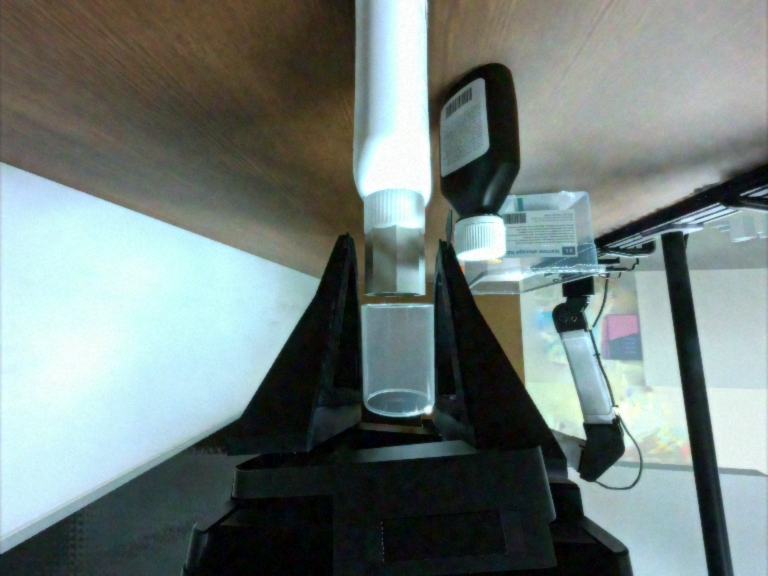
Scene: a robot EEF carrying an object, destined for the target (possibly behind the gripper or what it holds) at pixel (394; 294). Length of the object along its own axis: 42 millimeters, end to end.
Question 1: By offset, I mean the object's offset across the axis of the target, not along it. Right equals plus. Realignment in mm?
-0.9 mm
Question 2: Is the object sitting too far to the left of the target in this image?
No
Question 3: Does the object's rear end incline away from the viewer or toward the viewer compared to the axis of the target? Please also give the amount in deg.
Away, 4 degrees
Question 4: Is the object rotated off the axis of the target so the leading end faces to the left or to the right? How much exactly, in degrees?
Left, 1 degree
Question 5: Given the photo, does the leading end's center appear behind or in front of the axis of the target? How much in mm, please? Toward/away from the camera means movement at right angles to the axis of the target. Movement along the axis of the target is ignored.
Hard to tell from this view: somewhere between 1.0 mm in front and 22.0 mm behind. A closer look or another angle would help.
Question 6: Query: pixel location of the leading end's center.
x=397, y=304
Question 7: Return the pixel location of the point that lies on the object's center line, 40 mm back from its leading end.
x=398, y=398
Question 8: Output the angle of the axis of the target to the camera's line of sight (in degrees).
86 degrees
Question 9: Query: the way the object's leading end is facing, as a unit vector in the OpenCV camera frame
[-0.02, -1.00, 0.03]
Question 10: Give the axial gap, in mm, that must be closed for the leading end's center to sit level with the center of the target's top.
4.0 mm
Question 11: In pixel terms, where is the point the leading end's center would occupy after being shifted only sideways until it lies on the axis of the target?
x=395, y=304
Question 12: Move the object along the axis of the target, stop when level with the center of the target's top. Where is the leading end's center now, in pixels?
x=397, y=294
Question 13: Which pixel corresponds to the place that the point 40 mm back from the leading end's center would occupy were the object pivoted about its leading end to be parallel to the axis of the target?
x=397, y=400
